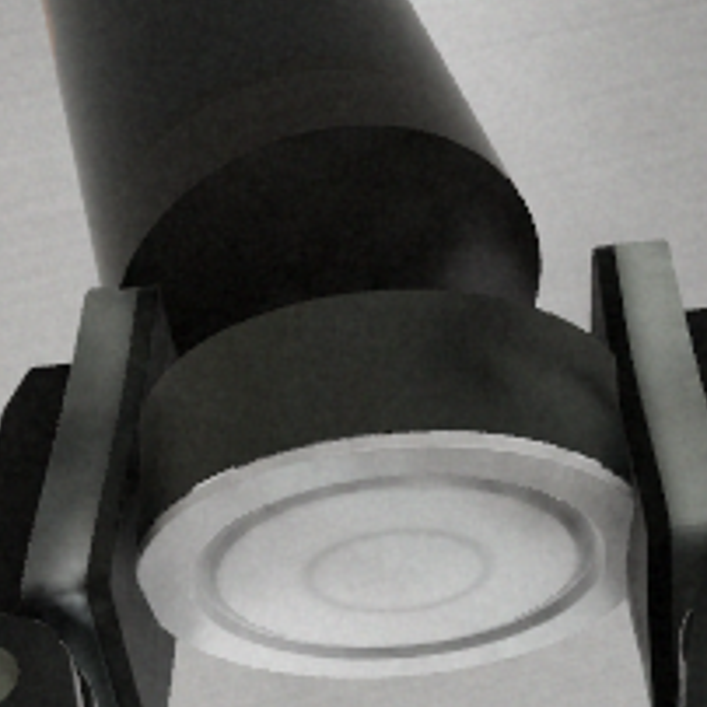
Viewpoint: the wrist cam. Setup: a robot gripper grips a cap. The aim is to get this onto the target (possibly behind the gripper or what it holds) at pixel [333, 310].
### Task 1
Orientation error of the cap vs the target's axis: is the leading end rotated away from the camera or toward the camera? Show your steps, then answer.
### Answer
If it were straight, the cap would be seen about 46° from end-on
It's seen about 60° from end-on
Its back end leans 60 - 46 = 14° away from the camera, so its leading end points toward the camera
Answer: toward
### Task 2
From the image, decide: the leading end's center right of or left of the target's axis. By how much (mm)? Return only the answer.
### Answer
right, 0.6 mm
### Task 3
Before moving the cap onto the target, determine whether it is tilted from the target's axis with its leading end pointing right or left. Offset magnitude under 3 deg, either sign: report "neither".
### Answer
right
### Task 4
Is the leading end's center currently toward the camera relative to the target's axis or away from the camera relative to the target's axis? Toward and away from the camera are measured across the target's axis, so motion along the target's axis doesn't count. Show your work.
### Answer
Leading end at [387, 429], target at [333, 310]
Gap along the axis ≈ 18.0 mm
Pushed straight on, it lands at [335, 296]
Its miss has a component of 12.5 px toward the camera
Scale that way ≈ 8.23 px/mm
Offset = 12.5 / 8.23 = 1.5 mm
Answer: toward
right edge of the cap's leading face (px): [631, 392]
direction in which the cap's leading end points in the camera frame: [-0.08, -0.77, 0.63]
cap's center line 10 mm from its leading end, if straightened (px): [421, 516]
